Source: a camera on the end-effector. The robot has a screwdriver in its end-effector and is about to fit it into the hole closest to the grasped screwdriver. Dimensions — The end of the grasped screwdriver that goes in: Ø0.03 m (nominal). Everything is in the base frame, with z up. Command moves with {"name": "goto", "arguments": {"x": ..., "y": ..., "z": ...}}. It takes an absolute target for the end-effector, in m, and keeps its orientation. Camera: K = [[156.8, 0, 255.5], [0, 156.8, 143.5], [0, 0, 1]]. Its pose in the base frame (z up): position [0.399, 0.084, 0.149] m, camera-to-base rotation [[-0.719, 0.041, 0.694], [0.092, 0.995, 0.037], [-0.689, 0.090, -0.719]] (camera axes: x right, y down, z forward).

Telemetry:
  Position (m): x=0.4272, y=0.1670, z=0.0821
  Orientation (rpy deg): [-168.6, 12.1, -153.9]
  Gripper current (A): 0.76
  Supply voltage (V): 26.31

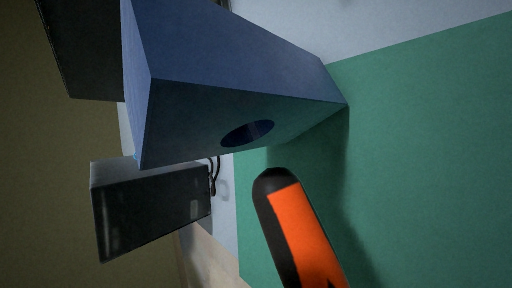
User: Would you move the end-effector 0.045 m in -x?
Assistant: {"name": "goto", "arguments": {"x": 0.3822, "y": 0.1670, "z": 0.0821}}
